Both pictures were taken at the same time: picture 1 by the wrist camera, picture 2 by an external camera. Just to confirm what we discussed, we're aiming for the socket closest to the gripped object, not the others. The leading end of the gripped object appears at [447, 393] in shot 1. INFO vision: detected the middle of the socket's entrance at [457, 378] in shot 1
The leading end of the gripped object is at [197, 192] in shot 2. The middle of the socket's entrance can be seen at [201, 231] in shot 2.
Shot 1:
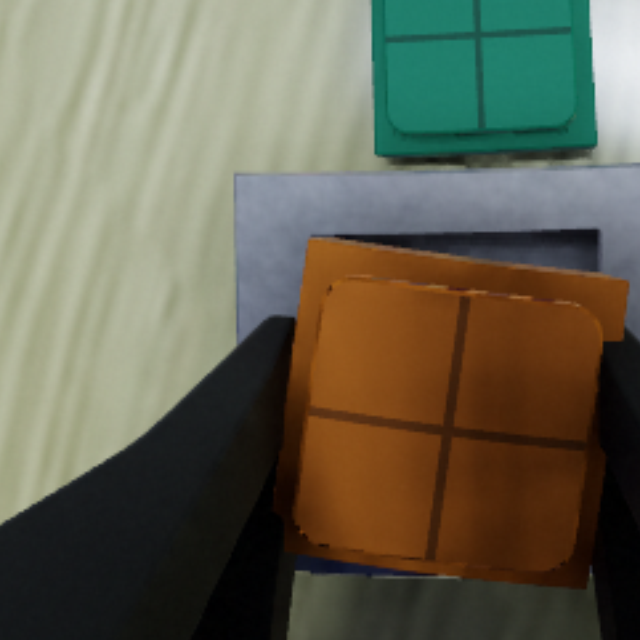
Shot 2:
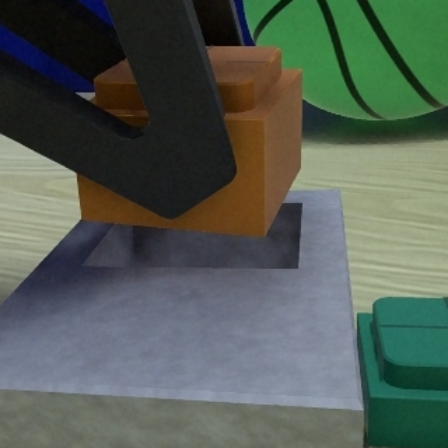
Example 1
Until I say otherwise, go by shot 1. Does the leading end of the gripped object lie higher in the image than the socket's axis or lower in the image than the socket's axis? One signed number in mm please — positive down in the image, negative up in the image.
0
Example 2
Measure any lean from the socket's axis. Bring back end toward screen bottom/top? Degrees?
Toward screen bottom, 2°
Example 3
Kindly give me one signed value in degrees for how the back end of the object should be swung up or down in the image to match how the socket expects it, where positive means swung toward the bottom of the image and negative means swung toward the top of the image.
+2°
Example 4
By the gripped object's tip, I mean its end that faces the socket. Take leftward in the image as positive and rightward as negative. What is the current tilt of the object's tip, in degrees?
6°
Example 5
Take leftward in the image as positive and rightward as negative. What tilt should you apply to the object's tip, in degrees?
-6°
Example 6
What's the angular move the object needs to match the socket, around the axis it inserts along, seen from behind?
9 degrees counterclockwise
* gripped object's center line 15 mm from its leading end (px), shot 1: [447, 414]
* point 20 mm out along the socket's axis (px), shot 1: [438, 409]
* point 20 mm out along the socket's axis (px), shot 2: [195, 124]
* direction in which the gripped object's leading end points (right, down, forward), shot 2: [0.08, 0.91, 0.41]
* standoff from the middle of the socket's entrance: 7 mm
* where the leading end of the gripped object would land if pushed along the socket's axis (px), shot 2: [199, 231]
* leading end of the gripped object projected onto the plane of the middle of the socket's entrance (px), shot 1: [454, 382]
